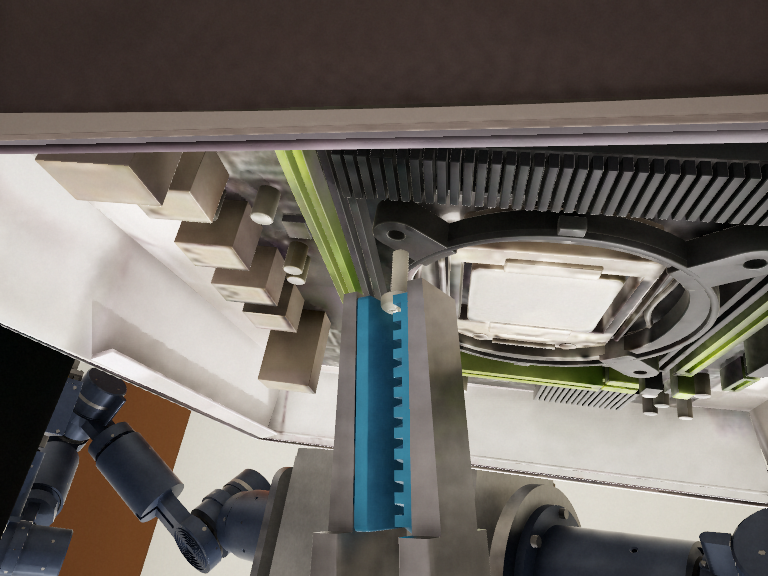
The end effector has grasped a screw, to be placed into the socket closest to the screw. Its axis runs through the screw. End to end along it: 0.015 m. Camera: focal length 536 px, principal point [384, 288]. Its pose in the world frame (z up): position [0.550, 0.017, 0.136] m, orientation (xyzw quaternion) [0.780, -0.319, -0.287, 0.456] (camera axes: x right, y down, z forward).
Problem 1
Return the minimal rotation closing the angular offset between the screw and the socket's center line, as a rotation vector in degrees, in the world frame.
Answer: [-5, -4, 0]
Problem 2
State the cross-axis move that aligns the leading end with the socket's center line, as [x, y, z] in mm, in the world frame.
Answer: [0.3, 2.5, 0.0]
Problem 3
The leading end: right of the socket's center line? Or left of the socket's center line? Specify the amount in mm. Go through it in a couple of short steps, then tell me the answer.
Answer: Leading end at [400, 252], socket at [396, 235]
Gap along the axis ≈ 3.3 mm
Pushed straight in, it lands at [402, 240]
Its miss has a component of 7.5 px right
Scale that way ≈ 4.13 px/mm
Offset = 7.5 / 4.13 = 1.8 mm
Answer: Right, 1.8 mm
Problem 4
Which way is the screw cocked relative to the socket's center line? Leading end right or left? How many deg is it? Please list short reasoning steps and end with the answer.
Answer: Leading end at [400, 252]
10 mm back along its center line: [399, 289]
If it were straight, that would be at [394, 289]
The difference has a component of 4.7 px right
At about 4.29 px/mm, that's 4.7 / 4.29 = 1.1 mm
Its back end leans asin(1.1 / 10) = 6° that way, so its leading end points left
Answer: Left, 6°
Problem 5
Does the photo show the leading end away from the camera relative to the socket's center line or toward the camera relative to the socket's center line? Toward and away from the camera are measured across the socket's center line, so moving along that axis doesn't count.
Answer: Away
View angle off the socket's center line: 59°
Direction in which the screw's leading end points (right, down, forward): [0.05, -0.91, 0.42]
